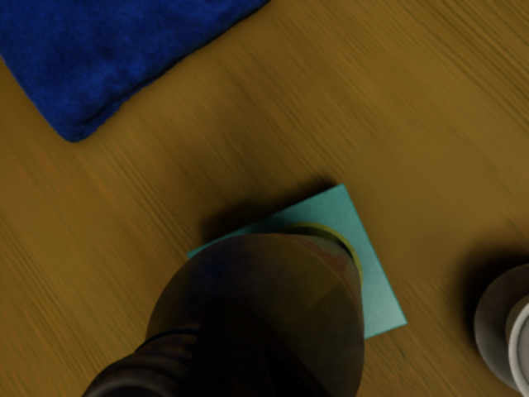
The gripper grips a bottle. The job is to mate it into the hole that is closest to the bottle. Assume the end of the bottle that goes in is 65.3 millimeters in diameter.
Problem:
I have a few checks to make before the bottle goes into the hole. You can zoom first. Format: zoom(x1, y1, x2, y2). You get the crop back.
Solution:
zoom(190, 127, 460, 397)
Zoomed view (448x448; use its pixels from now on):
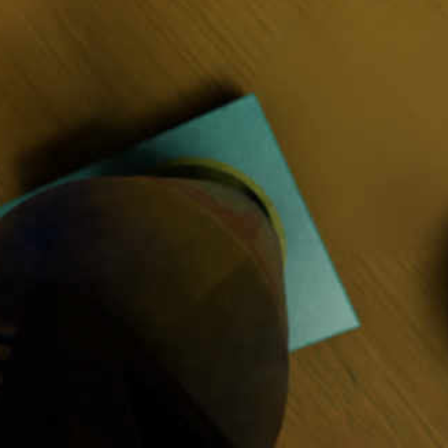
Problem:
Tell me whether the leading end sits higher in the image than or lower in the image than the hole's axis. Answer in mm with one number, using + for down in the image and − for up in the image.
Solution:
+4
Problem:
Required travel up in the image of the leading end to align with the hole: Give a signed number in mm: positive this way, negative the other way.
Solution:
+4
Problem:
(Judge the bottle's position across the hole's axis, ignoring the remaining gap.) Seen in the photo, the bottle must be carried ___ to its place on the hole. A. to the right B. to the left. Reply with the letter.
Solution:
B
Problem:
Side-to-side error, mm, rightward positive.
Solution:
3 mm
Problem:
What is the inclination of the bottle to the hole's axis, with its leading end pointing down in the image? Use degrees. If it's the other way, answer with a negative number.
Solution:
+5
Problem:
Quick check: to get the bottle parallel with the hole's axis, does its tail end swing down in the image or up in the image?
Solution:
down
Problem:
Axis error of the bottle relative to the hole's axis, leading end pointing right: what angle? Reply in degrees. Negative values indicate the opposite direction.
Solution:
+5
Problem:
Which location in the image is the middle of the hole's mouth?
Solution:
(192, 248)
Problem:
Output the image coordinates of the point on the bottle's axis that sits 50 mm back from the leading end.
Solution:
(179, 281)
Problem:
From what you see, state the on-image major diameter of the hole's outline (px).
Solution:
171 px
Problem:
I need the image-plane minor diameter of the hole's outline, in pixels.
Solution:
164 px
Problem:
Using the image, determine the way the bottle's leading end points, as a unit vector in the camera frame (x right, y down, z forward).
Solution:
[0.26, 0.10, 0.96]
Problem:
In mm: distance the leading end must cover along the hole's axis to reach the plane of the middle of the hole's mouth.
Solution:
Unclear from nearly end-on: about 0 to 18 mm. A side view would help.
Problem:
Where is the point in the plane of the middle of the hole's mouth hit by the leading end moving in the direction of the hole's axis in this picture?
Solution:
(200, 258)
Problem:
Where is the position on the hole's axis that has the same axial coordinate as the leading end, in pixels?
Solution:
(191, 251)
